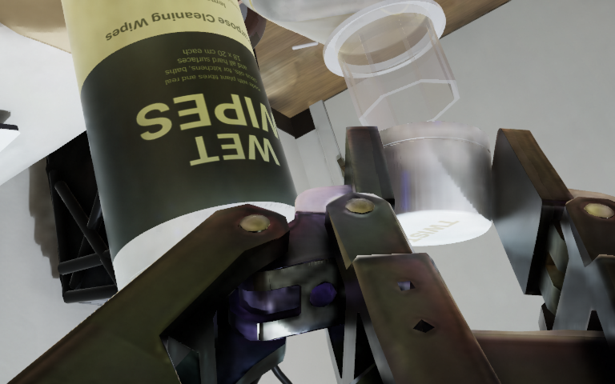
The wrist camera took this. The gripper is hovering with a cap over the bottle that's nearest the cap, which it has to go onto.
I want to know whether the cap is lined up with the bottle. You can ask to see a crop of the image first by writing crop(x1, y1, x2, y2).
crop(300, 30, 570, 300)
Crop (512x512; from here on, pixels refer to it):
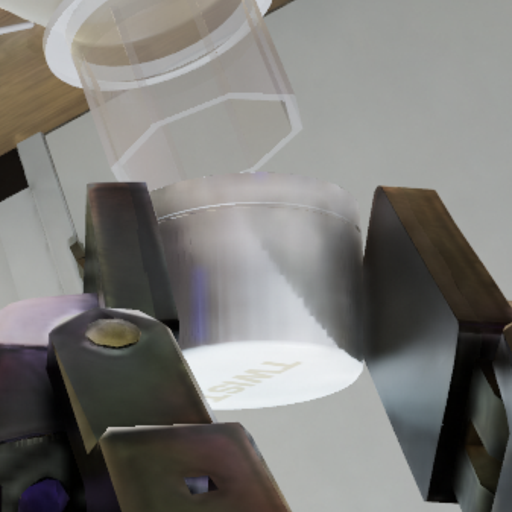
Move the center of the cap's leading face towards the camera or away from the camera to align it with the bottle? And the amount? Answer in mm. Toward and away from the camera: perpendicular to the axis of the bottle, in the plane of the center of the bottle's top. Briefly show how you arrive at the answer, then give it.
Leading end at [234, 222], bottle at [208, 148]
Gap along the axis ≈ 9.2 mm
Pushed straight on, it lands at [211, 163]
Its miss has a component of 15.2 px away from the camera
Scale that way ≈ 3.18 px/mm
Offset = 15.2 / 3.18 = 4.8 mm
=> 4.8 mm towards
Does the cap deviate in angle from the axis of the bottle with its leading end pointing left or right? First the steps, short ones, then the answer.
Leading end at [234, 222]
20 mm back along its center line: [244, 368]
If it were straight, that would be at [286, 360]
The difference has a component of 42.3 px left
At about 8.0 px/mm, that's 42.3 / 8.0 = 5.3 mm
Its rear end leans asin(5.3 / 20) = 15° that way, so its leading end points right
=> right
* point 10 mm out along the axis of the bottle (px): [234, 214]
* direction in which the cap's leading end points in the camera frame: [-0.01, -0.94, 0.33]
